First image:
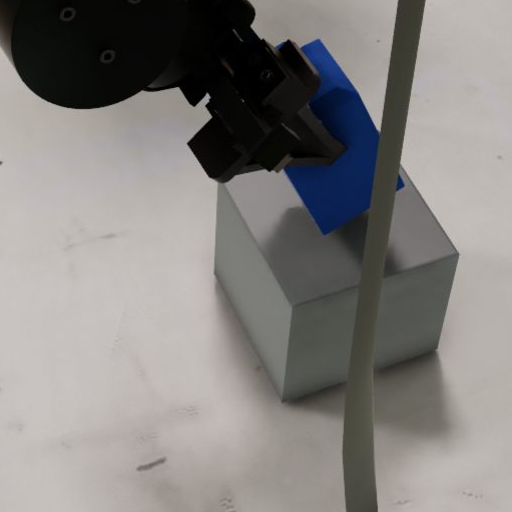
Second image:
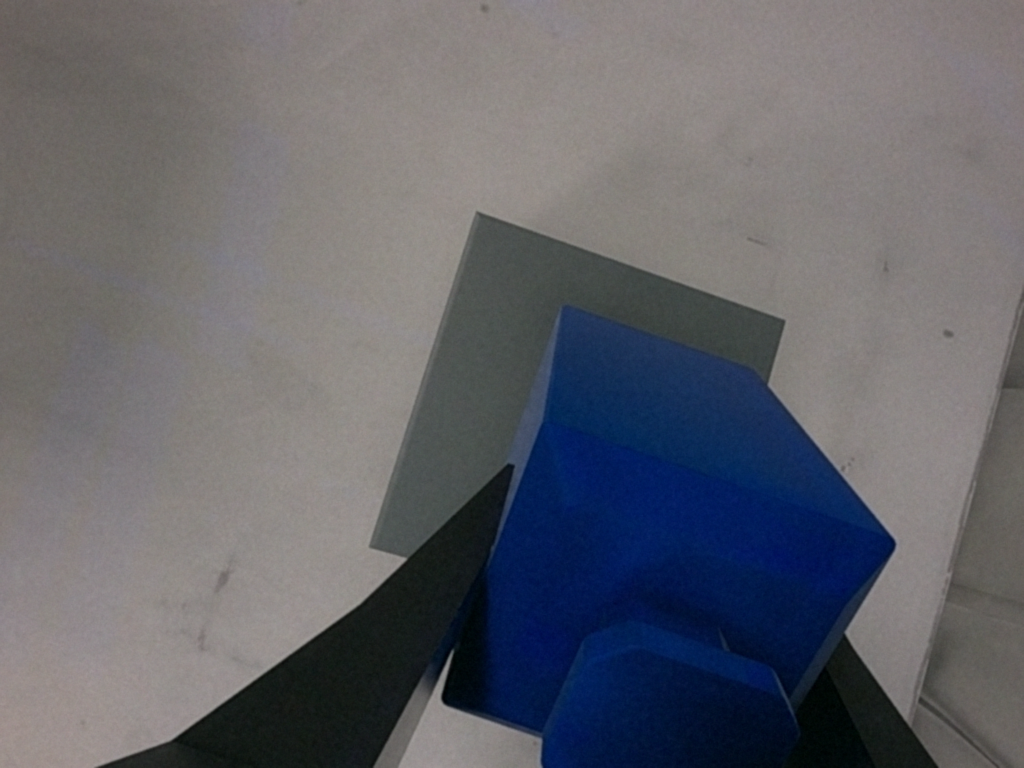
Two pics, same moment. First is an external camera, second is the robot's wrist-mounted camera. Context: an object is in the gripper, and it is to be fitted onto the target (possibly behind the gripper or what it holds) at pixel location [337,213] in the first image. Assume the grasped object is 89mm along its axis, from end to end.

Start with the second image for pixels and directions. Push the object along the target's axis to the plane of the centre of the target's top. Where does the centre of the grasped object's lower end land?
(594, 424)
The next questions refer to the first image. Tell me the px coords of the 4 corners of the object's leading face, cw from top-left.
(287, 178), (366, 130), (406, 186), (323, 236)
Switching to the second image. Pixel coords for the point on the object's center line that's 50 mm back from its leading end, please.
(638, 547)
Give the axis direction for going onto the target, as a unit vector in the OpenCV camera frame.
[-0.14, 0.03, 0.99]
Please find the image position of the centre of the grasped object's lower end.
(621, 428)
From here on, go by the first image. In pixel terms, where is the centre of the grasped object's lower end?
(345, 182)
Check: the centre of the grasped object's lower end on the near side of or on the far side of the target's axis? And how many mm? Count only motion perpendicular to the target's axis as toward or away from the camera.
0 mm
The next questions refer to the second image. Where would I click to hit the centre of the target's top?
(588, 428)
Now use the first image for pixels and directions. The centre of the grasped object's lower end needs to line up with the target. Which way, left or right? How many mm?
left, 2 mm
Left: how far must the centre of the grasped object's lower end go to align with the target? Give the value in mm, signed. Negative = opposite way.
+2
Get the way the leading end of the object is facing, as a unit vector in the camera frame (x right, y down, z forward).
[0.29, 0.57, 0.76]
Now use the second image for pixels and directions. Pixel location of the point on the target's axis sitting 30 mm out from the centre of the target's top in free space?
(624, 433)
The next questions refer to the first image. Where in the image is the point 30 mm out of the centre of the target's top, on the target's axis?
(343, 172)
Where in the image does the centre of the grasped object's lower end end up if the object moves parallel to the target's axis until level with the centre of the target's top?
(341, 214)
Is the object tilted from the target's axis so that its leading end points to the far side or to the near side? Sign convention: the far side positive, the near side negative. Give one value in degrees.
+6
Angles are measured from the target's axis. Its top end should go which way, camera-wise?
Away from the camera.
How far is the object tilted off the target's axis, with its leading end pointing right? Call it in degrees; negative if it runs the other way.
+24
